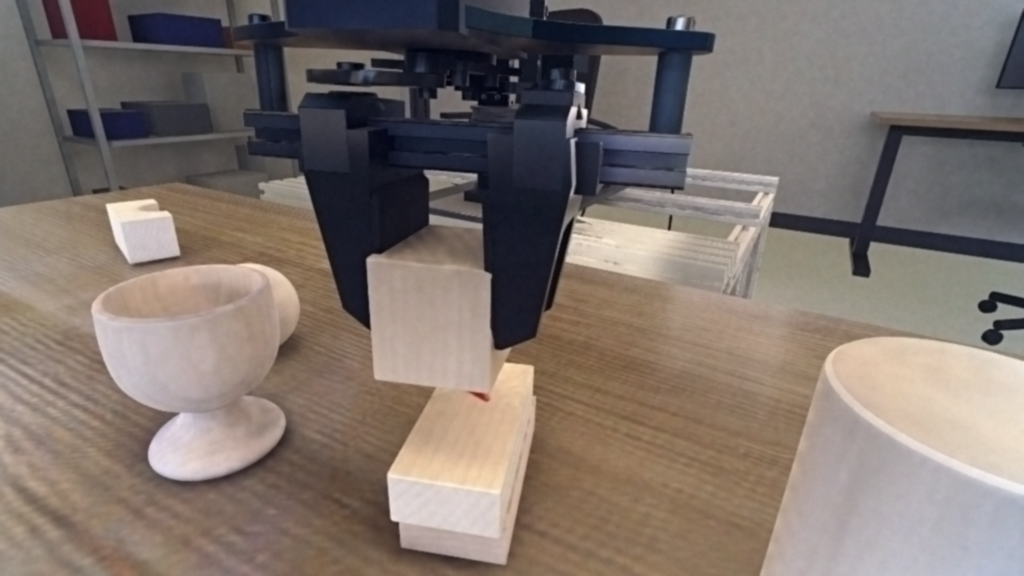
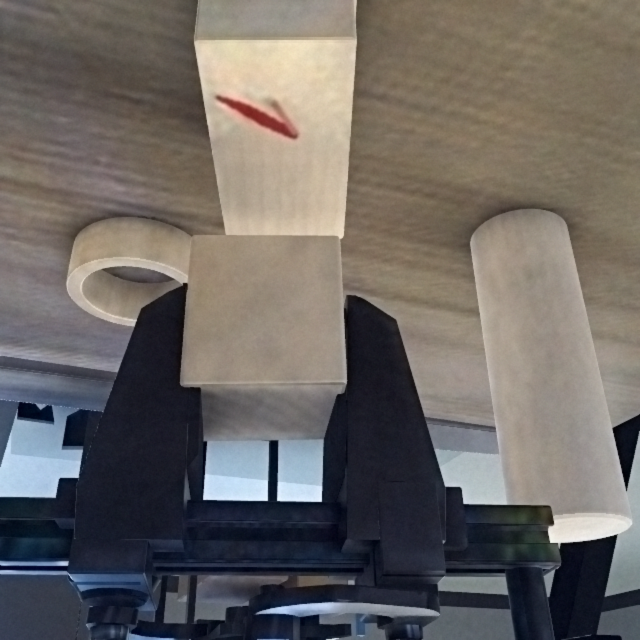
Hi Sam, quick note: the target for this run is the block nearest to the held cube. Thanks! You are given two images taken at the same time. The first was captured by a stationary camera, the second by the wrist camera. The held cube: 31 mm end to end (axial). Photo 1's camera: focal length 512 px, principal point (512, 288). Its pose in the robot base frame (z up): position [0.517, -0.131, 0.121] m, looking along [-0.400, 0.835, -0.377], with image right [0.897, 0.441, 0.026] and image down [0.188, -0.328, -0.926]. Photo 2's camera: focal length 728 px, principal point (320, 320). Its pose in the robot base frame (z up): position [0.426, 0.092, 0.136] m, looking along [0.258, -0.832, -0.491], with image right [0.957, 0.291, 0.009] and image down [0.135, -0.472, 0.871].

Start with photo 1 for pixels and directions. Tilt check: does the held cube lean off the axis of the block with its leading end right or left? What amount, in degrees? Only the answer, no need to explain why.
Right, 0.1 deg
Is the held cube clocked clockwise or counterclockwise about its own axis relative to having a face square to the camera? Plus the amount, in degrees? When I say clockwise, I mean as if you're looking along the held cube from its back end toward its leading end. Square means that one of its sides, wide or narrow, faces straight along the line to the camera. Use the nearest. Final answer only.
Clockwise, 19.7 deg
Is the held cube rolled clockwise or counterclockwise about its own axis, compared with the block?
Clockwise
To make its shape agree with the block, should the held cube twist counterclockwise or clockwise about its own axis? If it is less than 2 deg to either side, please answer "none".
Counterclockwise
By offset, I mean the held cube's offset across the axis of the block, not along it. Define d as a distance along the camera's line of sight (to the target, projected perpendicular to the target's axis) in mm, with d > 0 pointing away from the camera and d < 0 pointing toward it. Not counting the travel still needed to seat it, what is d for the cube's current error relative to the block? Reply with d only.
-9.0
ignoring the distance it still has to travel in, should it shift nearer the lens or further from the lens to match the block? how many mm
further from the lens, 9.0 mm
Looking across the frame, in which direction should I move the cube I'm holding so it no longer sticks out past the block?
To the right.
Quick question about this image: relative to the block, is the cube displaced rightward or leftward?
It's displaced leftward.
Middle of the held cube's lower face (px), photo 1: (450, 357)
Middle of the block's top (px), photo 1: (472, 410)
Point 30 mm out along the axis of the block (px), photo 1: (472, 318)
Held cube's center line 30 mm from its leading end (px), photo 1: (448, 247)
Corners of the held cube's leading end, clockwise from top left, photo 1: (421, 326), (517, 338), (489, 398), (373, 380)
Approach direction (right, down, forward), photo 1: [-0.03, 0.93, 0.38]
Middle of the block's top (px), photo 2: (281, 156)
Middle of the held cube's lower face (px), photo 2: (265, 275)
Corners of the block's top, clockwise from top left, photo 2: (191, 38), (359, 39), (344, 240), (225, 240)
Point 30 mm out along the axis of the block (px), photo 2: (278, 276)
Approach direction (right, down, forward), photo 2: [-0.01, -0.87, 0.49]
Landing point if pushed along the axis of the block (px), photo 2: (268, 188)
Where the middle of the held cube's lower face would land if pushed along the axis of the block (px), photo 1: (452, 430)
